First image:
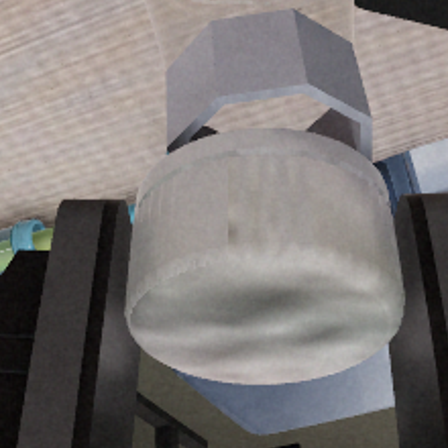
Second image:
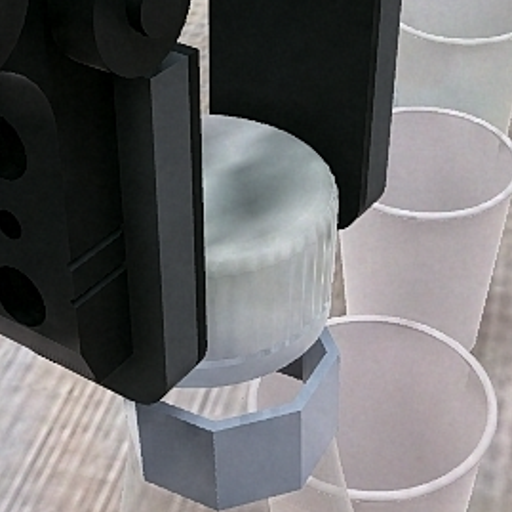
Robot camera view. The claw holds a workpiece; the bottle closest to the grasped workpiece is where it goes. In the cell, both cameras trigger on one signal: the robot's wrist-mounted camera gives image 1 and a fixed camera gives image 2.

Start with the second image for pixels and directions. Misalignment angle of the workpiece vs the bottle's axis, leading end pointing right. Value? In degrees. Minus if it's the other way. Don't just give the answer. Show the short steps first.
Leading end at [198, 298]
10 mm back along its center line: [197, 229]
If it were straight, that would be at [193, 232]
The difference has a component of 3.9 px right
At about 8.82 px/mm, that's 3.9 / 8.82 = 0.4 mm
Its tail end leans asin(0.4 / 10) = 2° that way, so its leading end points left
Answer: -2

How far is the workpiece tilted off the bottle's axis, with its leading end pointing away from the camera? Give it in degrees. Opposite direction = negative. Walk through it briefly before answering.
Leading end at [198, 298]
10 mm back along its center line: [197, 229]
If it were straight, that would be at [193, 232]
The difference has a component of 2.8 px away from the camera
At about 5.43 px/mm, that's 2.8 / 5.43 = 0.5 mm
Its tail end leans asin(0.5 / 10) = 3° that way, so its leading end points toward the camera
Answer: -3

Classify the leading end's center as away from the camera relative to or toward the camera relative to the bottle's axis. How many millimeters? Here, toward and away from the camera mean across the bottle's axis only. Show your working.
The second image: leading end at [198, 298], bottle at [227, 346]
The first image: leading end at [262, 212], bottle at [273, 161]
Let g be the gap along the axis, d the offset away from the second image's camera, and s the offset to the right in the second image
s ≈ -3.0 mm
In the second image it looks 5.9 mm out along the axis: 0.72 g + 0.69 d + 0.01 s = 5.9
In the first image it looks -2.2 mm across the axis (right is positive): -0.84 d - 0.55 s = -2.2
Solving: g = 3.8 mm, d = 4.6 mm
Answer: away, 4.6 mm
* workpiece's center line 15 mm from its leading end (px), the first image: [265, 319]
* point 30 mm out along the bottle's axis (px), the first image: [302, 391]
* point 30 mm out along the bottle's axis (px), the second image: [215, 132]
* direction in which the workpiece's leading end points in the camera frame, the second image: [-0.04, 0.84, 0.55]
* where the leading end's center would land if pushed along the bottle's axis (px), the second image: [200, 322]
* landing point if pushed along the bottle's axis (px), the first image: [259, 188]
